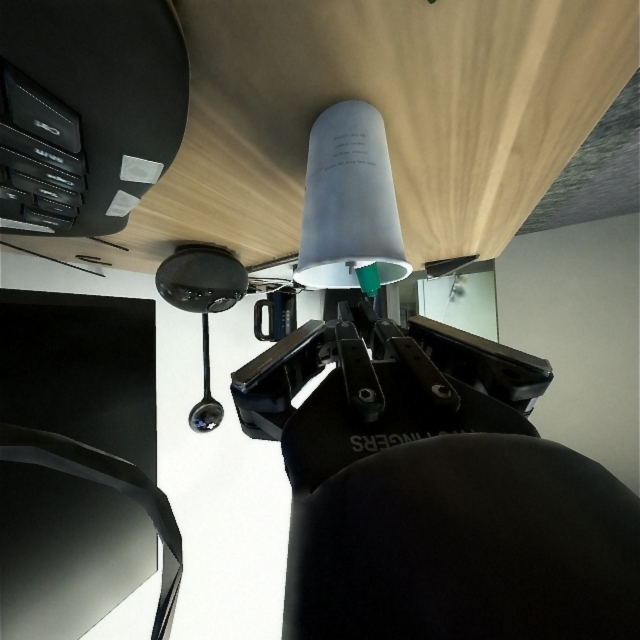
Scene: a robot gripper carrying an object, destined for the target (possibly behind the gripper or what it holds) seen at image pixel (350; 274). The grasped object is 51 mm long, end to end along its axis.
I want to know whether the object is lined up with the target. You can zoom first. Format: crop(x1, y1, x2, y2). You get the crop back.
crop(310, 240, 410, 340)
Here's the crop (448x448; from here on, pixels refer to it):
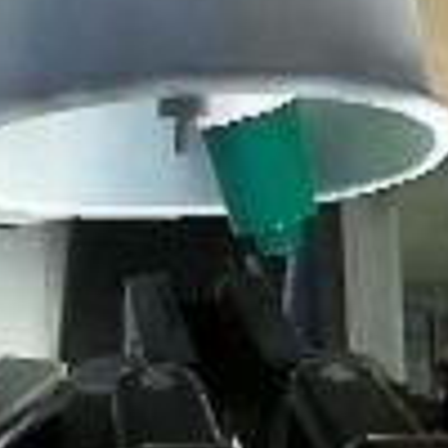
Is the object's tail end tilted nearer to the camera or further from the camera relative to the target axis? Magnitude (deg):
3° nearer
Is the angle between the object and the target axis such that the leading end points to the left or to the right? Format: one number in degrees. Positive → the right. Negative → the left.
0
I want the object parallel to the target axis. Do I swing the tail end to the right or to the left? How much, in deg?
0°
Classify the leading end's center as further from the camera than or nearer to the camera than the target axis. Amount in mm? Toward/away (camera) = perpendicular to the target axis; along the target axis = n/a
Unclear from this view: probably between 10.0 mm nearer and 5.0 mm further. I'd look again from closer, or from another side.
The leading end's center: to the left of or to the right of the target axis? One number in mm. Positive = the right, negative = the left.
-0.1
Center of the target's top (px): [182, 156]
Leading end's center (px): [187, 306]
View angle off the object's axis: 83°
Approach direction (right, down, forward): [-0.04, -1.00, 0.02]
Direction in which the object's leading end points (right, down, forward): [-0.03, -1.00, 0.07]
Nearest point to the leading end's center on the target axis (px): [188, 304]
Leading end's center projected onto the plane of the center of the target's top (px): [181, 160]
